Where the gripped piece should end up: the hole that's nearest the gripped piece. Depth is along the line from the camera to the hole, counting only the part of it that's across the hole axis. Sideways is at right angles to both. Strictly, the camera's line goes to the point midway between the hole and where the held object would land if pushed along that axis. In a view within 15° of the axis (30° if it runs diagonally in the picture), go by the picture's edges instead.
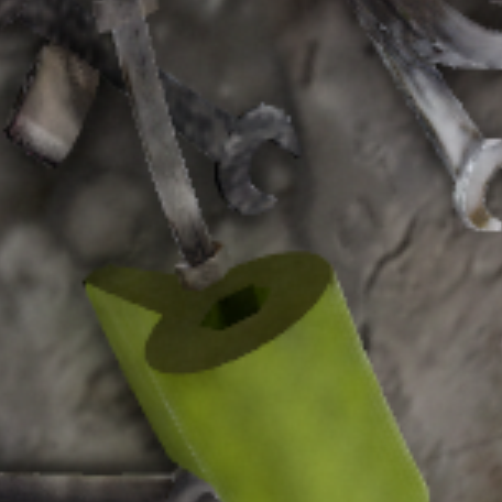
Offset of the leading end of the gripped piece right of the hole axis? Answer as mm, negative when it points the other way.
-3
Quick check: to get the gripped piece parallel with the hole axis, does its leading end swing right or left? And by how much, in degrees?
left, 1°
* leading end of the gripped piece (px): (207, 275)
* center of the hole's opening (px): (235, 307)
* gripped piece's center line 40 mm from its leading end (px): (134, 49)
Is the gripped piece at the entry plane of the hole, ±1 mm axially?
no
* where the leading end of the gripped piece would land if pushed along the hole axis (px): (220, 307)
